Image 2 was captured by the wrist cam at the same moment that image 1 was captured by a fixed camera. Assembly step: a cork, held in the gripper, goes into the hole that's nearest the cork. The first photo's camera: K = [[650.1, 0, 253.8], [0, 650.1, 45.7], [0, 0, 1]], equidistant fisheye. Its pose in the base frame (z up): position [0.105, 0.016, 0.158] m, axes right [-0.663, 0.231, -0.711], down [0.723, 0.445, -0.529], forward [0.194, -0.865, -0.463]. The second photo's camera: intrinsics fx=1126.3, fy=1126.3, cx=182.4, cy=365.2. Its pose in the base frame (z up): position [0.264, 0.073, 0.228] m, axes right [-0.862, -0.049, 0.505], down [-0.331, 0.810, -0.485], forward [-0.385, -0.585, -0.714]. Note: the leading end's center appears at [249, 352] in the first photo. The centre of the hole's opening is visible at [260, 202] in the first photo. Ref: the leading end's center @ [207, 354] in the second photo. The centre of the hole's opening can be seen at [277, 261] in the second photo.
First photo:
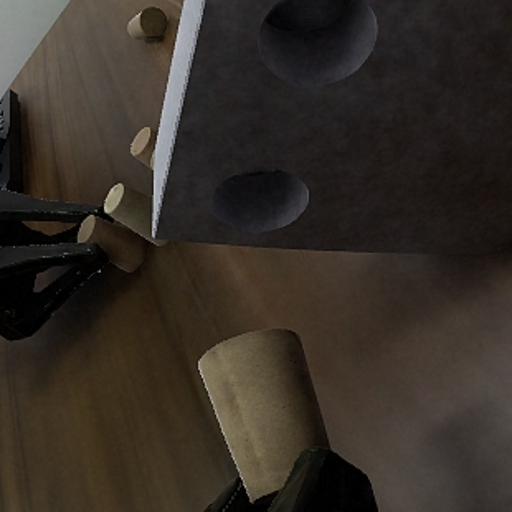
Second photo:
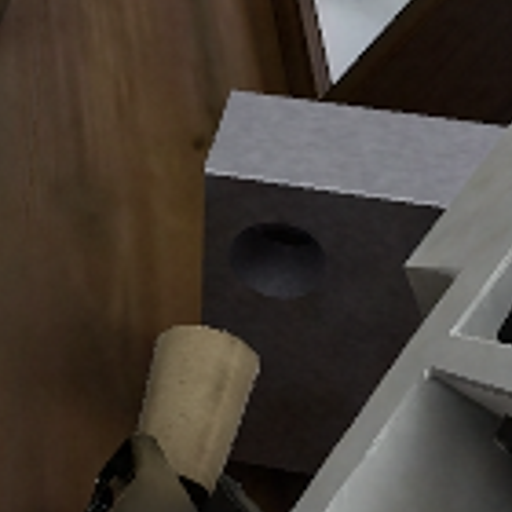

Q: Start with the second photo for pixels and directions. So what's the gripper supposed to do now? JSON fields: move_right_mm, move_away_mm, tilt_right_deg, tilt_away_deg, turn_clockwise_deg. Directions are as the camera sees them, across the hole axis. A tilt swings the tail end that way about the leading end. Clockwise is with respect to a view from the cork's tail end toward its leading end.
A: {"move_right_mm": 9.0, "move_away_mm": 2.2, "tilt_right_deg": 0, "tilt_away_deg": -12, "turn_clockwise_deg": 0}
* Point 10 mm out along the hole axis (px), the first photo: [264, 237]
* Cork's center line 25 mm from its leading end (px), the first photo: [287, 466]
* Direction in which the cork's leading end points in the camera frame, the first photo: [-0.28, -0.62, 0.73]
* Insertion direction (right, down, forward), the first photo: [-0.09, -0.58, 0.81]
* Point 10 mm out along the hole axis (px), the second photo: [269, 292]
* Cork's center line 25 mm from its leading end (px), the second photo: [176, 464]
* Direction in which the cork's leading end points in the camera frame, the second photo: [0.25, -0.84, 0.48]
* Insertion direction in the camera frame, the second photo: [0.22, -0.73, 0.65]
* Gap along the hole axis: 3.37 cm
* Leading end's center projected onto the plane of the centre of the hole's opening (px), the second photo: [240, 243]
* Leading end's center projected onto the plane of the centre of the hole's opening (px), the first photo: [236, 224]

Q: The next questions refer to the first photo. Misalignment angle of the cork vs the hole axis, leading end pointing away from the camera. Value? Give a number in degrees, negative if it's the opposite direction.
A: -5

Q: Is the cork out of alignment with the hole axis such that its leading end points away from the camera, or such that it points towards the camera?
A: Towards
